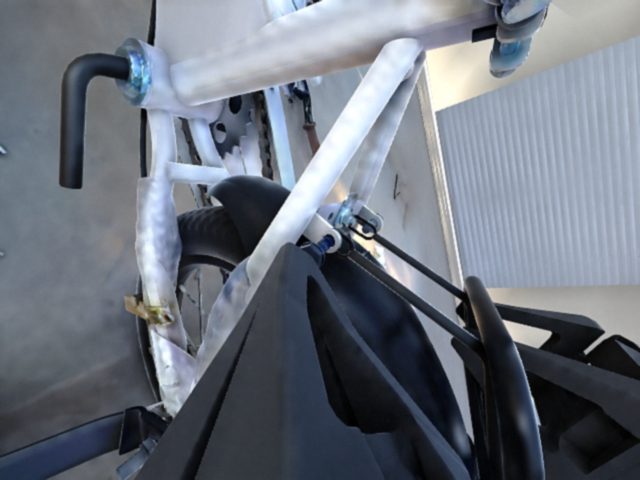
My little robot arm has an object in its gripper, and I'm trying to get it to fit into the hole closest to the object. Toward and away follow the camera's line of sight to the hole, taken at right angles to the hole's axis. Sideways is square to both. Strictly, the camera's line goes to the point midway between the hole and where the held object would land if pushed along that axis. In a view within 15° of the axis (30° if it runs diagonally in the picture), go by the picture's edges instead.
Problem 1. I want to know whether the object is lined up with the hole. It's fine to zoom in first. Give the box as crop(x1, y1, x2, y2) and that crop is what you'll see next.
crop(260, 190, 360, 290)
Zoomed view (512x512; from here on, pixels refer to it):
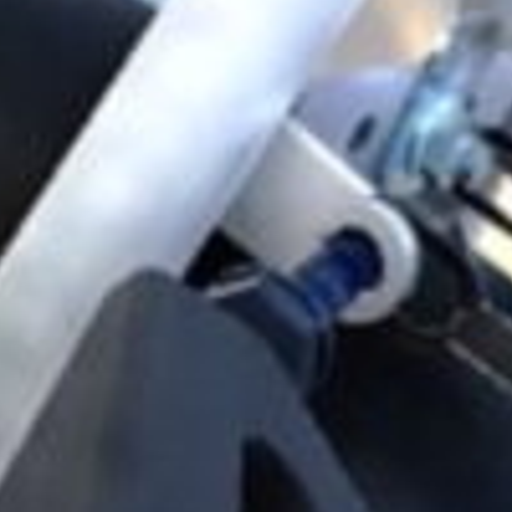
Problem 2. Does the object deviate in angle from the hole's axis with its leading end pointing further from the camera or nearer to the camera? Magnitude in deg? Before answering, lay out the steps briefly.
Leading end at [343, 269]
10 mm back along its center line: [301, 304]
If it were straight, that would be at [291, 291]
The difference has a component of 3.7 px nearer to the camera
At about 9.6 px/mm, that's 3.7 / 9.6 = 0.4 mm
Its back end leans asin(0.4 / 10) = 2° that way, so its leading end points further from the camera
Answer: Further, 2 deg
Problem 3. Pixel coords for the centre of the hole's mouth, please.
[350, 262]
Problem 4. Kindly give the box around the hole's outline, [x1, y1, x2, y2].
[317, 225, 383, 298]
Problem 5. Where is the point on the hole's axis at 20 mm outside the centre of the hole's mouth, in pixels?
[240, 308]
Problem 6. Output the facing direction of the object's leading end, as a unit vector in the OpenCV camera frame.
[0.40, -0.30, 0.87]
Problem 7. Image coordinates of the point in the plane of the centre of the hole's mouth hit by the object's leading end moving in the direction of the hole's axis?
[354, 265]
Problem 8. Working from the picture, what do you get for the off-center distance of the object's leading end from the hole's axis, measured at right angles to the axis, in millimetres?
0.5 mm
